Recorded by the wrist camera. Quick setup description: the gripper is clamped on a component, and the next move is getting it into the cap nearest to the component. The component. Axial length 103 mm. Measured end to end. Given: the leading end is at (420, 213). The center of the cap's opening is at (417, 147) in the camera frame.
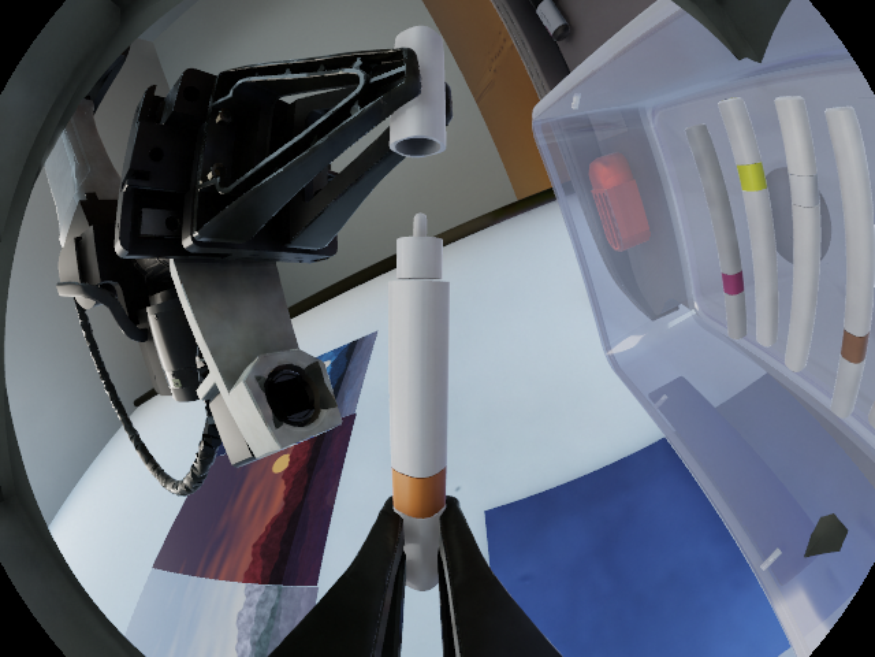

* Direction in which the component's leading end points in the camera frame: [0.01, -0.99, -0.10]
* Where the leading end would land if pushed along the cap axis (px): (420, 143)
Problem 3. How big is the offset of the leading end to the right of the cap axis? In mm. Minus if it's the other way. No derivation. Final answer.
0.6
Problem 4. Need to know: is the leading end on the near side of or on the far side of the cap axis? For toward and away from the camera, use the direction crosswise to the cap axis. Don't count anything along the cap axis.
Near side
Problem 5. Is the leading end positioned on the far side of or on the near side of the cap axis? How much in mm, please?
2.5 mm to the near side
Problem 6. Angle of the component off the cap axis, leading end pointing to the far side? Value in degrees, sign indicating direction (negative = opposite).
0
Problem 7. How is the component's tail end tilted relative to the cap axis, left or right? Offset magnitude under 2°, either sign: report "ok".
ok
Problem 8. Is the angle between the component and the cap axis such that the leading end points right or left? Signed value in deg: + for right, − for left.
1
